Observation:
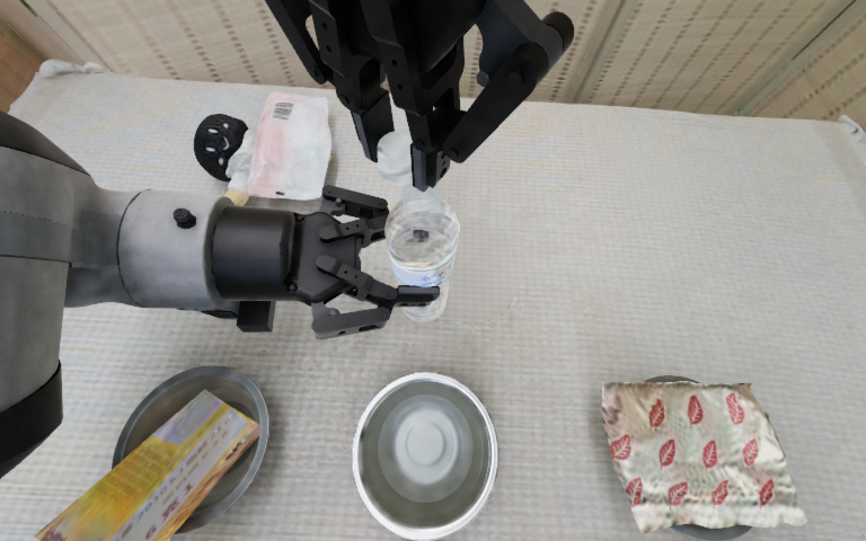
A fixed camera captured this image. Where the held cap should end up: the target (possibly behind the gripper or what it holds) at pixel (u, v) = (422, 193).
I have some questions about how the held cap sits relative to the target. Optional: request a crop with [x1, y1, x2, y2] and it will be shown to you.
[340, 130, 470, 260]
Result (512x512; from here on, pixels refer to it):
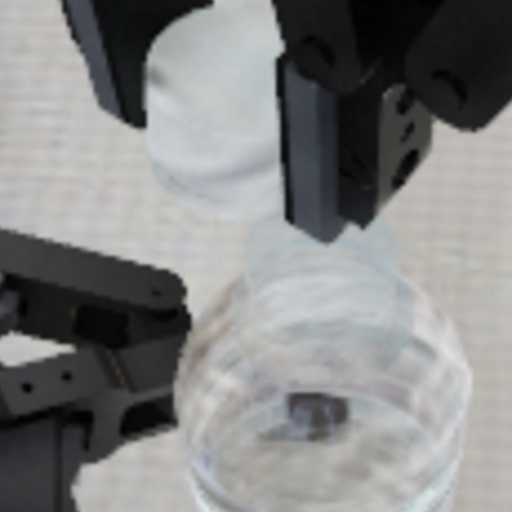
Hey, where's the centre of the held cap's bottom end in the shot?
(245, 150)
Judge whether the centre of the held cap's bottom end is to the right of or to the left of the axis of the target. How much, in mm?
left, 11 mm
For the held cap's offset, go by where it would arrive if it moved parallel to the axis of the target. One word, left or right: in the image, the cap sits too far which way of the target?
left
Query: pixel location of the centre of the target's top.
(322, 250)
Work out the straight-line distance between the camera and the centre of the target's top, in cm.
20.8 cm
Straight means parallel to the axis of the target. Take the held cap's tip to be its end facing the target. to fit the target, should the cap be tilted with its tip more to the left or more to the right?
right
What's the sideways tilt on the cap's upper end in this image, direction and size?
Right, 5°
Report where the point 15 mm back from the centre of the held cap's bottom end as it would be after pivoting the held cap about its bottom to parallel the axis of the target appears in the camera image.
(238, 79)
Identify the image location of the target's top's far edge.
(318, 188)
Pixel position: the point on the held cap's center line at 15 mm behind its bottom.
(247, 72)
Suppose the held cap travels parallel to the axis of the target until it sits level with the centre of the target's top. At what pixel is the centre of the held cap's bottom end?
(249, 193)
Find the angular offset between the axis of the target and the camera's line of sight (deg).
37 degrees
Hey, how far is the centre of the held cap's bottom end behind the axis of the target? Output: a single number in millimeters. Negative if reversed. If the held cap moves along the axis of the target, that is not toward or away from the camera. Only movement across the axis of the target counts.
12
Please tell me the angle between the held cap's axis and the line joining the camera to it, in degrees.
47 degrees
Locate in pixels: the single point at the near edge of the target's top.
(326, 315)
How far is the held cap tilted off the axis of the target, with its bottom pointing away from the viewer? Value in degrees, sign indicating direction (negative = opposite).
-6
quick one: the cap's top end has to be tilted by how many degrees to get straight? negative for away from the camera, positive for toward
+6°
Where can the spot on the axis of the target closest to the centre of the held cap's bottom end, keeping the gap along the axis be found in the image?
(321, 209)
